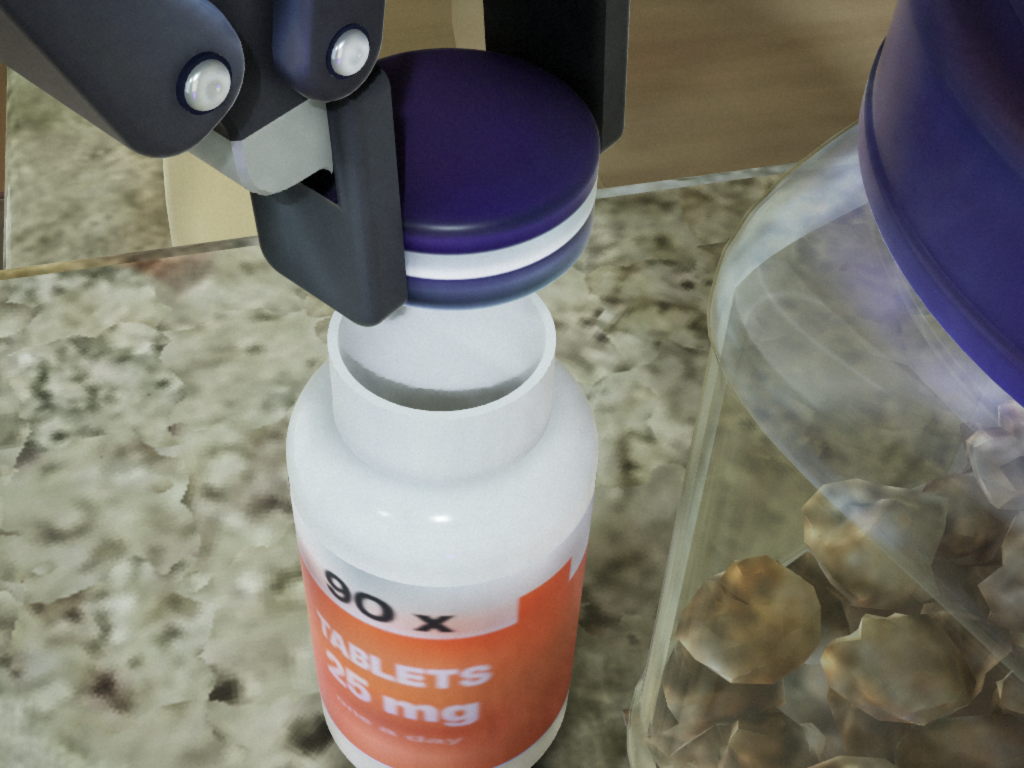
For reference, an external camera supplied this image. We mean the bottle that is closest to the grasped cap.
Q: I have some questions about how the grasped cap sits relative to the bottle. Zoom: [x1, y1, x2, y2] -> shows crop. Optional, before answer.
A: [240, 80, 680, 520]
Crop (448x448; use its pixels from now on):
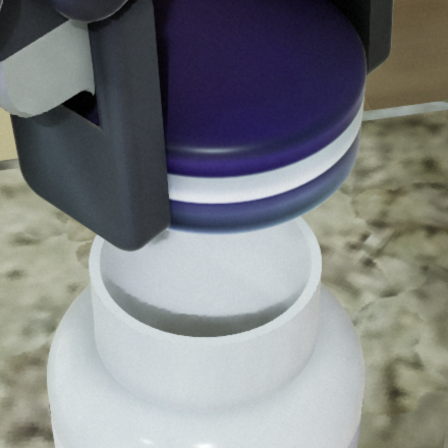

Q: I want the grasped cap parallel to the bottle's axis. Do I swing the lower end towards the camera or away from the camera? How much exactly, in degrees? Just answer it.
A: towards, 1°

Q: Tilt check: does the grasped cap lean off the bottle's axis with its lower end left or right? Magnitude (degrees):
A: 0°

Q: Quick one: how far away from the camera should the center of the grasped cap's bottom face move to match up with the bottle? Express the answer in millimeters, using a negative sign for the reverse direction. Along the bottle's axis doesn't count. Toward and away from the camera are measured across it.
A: -4.8

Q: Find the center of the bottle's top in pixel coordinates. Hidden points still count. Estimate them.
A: (205, 258)

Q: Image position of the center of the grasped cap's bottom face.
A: (215, 136)

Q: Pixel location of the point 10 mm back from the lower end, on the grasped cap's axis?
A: (214, 78)

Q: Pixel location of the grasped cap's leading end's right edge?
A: (359, 134)

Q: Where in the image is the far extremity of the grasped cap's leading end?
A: (213, 48)

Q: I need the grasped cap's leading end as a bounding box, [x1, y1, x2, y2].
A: [69, 48, 358, 237]

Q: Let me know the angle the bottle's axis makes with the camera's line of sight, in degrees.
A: 45°

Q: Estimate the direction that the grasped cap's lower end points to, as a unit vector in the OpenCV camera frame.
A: [-0.02, 0.67, 0.74]

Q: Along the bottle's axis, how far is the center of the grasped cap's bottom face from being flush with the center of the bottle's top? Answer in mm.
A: 19.0 mm

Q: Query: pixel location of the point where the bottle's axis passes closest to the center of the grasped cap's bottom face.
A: (204, 158)

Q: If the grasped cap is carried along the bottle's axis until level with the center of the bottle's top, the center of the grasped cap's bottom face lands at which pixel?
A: (215, 235)
